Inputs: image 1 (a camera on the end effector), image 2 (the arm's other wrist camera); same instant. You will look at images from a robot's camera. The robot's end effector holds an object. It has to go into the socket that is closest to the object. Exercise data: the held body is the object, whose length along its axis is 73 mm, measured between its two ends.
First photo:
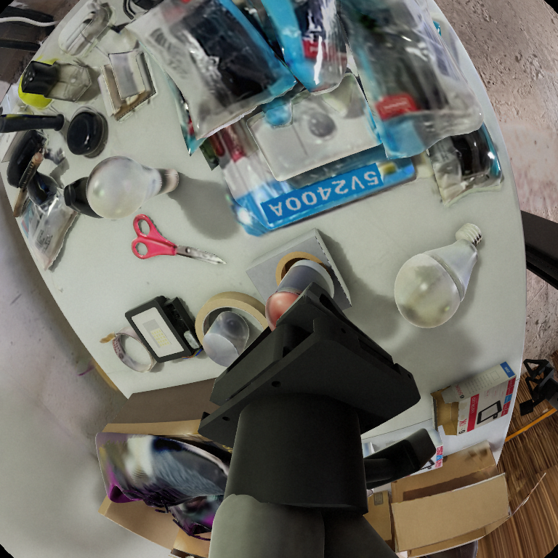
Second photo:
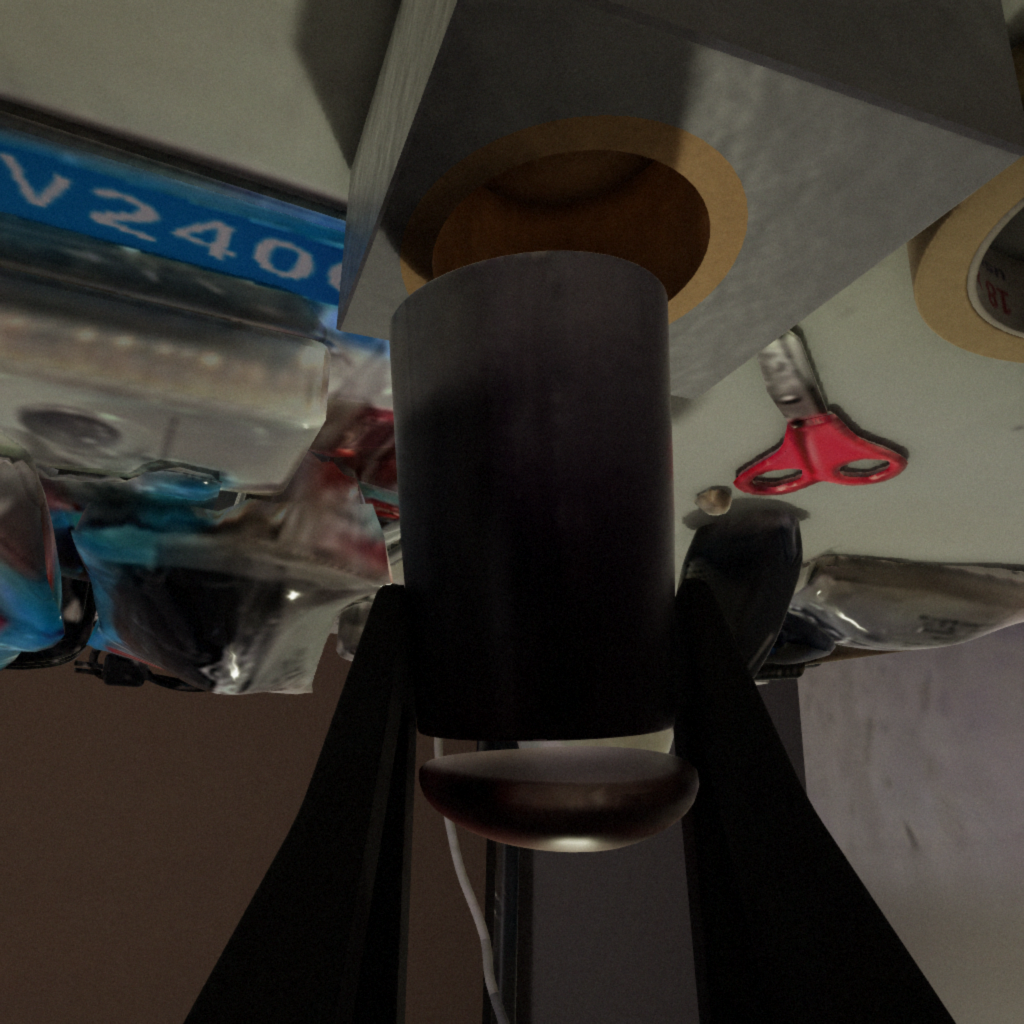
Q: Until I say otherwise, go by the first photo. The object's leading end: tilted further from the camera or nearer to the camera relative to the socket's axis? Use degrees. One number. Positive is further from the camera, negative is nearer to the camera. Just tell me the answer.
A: 3

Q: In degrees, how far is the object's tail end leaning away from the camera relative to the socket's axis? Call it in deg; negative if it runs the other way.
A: -3

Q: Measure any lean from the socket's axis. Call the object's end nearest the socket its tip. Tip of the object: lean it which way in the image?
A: Left

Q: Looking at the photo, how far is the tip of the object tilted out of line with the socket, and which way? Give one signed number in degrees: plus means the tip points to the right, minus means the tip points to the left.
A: 9°

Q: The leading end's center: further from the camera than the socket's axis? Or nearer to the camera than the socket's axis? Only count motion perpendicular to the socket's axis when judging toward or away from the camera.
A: Nearer

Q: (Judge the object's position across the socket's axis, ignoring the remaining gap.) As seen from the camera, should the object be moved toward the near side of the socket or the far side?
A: far

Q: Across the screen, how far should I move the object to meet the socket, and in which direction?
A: 6 mm to the left
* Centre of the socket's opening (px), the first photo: (304, 282)
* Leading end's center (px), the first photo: (310, 285)
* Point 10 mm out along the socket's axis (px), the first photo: (303, 286)
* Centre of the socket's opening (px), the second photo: (566, 262)
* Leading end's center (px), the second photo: (524, 325)
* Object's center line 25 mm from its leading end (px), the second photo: (531, 489)
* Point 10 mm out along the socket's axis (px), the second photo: (566, 318)
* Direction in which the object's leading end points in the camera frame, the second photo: [-0.04, -0.99, 0.16]
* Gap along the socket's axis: 13 mm
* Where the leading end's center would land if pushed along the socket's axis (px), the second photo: (525, 250)
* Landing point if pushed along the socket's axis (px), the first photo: (311, 279)

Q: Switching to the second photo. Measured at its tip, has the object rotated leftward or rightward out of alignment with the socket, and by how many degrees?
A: Leftward, 3°

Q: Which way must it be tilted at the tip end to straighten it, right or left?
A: right

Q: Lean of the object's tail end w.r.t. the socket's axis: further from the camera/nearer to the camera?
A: Further

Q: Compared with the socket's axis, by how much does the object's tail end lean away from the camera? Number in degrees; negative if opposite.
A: 9
